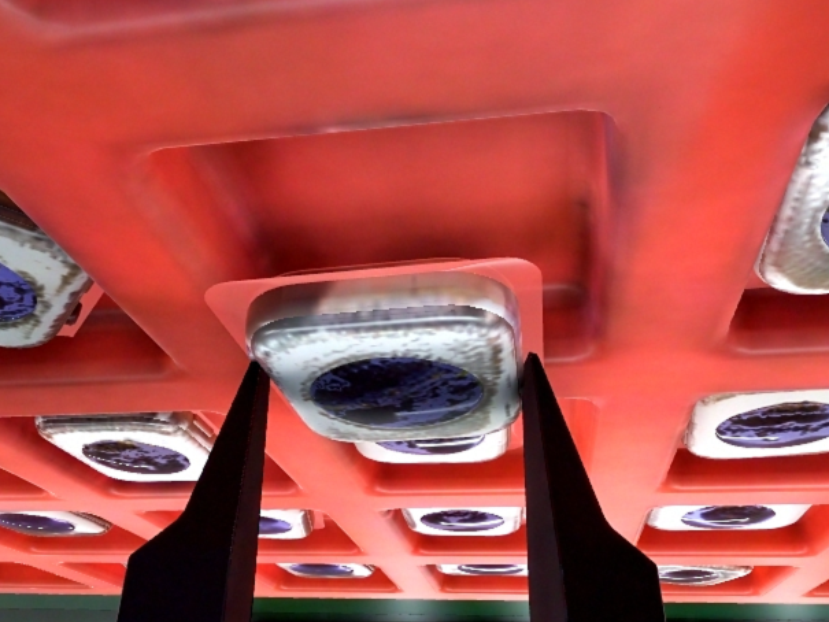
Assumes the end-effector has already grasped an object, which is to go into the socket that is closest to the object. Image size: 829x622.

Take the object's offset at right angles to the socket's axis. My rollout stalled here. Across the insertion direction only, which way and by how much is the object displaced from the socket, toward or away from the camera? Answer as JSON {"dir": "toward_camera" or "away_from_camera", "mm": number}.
{"dir": "away_from_camera", "mm": 15}
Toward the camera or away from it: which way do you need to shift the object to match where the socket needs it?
Toward
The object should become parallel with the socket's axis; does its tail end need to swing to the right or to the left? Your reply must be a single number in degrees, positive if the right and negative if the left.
-1.9
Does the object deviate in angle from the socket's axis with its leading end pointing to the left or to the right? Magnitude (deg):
Left, 1.9°
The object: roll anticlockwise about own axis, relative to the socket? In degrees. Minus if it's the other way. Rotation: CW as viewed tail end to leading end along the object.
-0.4
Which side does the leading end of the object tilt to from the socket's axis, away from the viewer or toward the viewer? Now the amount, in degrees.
Away, 0.1°
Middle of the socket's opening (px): x=409, y=278
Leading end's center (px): x=398, y=337
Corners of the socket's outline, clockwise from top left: x=115, y=154, x=641, y=104, x=607, y=360, x=280, y=374
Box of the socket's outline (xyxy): [115, 104, 641, 374]
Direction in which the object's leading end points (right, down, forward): [0.00, -0.87, 0.49]
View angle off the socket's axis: 57.2°
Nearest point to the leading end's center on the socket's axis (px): x=409, y=287
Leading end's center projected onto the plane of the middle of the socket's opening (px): x=398, y=329
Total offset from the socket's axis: 15 mm
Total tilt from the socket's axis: 1.9°
